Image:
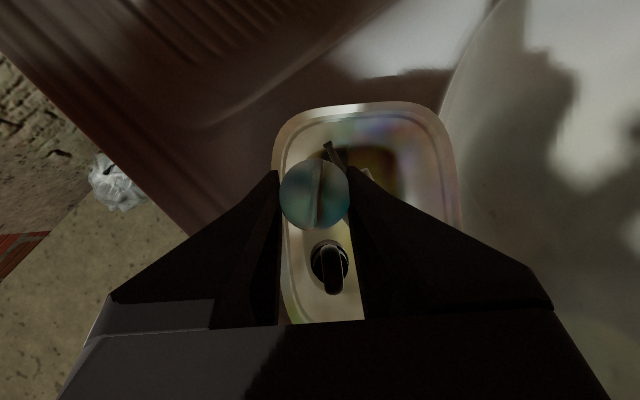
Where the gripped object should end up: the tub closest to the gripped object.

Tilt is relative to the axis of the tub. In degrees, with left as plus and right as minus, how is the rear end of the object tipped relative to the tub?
-4°
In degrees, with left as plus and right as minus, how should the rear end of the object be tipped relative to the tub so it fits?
+4°
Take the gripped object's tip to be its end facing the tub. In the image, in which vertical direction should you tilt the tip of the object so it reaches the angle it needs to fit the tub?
Up
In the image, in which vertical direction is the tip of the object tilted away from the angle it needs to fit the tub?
Down
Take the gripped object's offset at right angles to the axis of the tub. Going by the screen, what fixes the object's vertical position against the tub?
Bring it lower
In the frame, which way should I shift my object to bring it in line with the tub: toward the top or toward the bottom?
bottom
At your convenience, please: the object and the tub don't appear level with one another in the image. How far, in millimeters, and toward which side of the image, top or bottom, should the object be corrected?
Toward the bottom, 11.2 mm
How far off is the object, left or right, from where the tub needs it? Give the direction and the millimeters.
26.8 mm left
